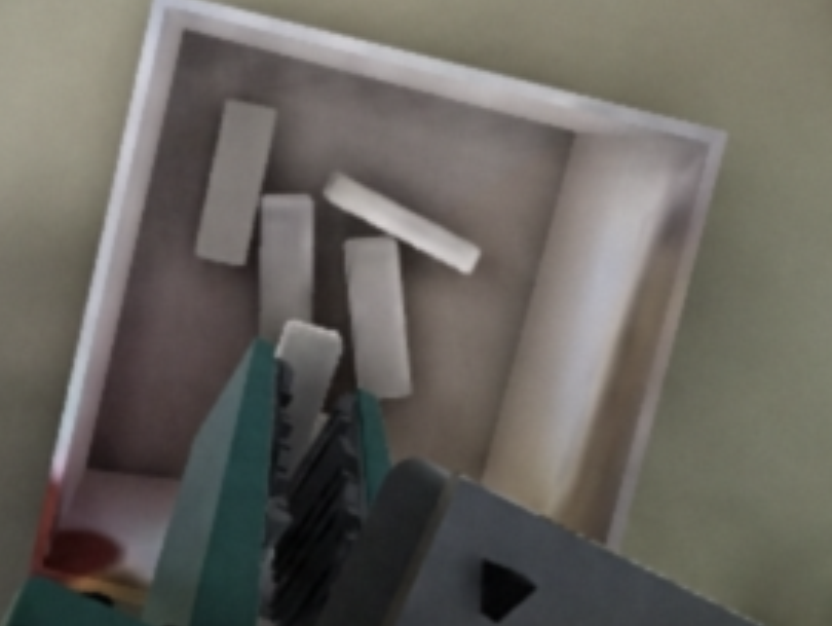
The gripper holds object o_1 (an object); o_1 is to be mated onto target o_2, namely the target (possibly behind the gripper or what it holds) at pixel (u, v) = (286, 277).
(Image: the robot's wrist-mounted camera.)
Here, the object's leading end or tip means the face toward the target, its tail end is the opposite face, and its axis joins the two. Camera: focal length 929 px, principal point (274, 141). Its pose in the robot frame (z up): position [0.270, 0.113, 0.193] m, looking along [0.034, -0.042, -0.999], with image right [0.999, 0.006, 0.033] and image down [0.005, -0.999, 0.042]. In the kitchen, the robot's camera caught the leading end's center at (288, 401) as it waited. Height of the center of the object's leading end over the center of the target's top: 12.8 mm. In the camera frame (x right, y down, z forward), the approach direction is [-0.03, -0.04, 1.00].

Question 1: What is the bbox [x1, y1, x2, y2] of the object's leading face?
[237, 316, 341, 482]
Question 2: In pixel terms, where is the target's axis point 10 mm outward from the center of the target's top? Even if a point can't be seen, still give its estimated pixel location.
(289, 287)
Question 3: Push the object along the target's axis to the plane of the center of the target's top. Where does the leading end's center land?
(285, 381)
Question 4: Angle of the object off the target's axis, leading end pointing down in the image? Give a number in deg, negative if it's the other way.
-9.8
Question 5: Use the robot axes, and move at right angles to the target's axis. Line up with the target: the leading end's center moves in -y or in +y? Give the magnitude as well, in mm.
+y, 20.9 mm
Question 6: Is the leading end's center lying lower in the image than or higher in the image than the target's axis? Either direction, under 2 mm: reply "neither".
lower
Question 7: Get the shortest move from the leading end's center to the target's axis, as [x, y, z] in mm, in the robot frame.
[0.1, 20.9, 0.0]
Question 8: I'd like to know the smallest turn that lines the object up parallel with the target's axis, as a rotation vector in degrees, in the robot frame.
[-10, 0, 0]
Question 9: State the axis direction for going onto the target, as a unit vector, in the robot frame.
[0.00, 0.00, -1.00]
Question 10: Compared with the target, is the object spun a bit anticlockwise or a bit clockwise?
clockwise
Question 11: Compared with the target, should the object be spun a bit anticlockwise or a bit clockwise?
anticlockwise
